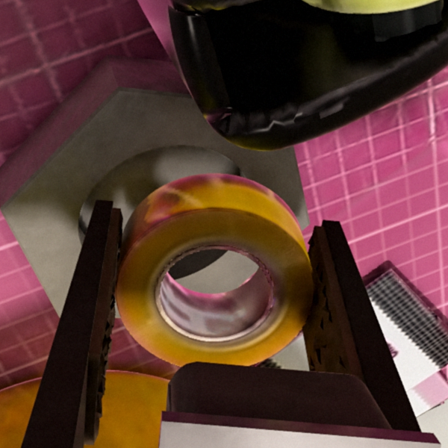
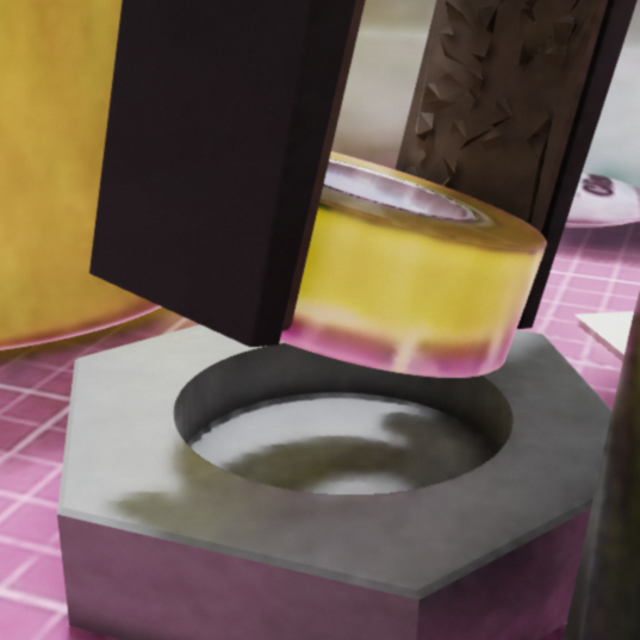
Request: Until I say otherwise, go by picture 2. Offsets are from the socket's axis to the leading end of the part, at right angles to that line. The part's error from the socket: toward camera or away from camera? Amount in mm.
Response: Toward camera, 8 mm.
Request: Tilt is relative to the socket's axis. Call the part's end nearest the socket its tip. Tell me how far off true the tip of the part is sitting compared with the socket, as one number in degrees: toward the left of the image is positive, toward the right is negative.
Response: 14.9°
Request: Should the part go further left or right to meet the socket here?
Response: right
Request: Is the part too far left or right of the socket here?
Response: left
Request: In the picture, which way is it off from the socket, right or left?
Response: left
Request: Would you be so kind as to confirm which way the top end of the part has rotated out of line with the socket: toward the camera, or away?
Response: Away
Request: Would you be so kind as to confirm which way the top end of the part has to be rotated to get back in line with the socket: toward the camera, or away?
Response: Toward
